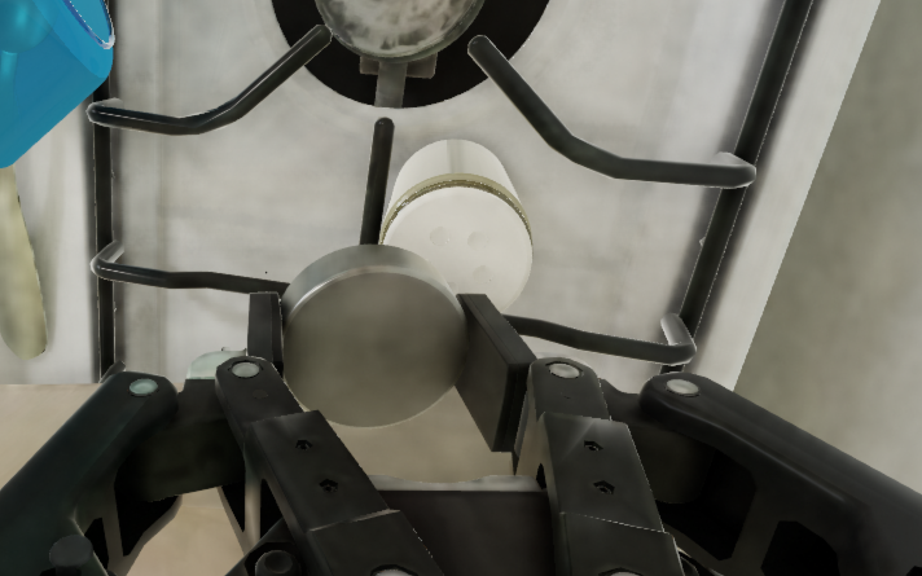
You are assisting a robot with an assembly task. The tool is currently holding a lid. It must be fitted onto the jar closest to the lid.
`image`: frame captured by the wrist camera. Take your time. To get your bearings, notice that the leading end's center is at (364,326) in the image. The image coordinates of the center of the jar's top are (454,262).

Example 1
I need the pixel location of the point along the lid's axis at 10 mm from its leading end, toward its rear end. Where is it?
(370,347)
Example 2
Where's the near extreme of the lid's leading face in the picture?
(373,243)
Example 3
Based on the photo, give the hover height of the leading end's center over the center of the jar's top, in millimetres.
28.0
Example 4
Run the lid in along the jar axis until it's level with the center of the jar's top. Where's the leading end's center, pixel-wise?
(373,288)
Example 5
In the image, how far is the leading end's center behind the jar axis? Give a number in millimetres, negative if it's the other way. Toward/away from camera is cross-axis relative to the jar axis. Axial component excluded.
9.8
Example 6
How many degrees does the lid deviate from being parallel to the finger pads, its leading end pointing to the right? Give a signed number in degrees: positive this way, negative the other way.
0
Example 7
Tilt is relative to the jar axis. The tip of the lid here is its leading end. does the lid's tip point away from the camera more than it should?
no
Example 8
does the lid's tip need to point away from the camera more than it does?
yes
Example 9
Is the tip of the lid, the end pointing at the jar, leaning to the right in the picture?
No
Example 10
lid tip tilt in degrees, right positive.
-15
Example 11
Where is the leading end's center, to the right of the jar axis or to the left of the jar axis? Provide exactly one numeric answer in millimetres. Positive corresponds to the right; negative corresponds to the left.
-20.9
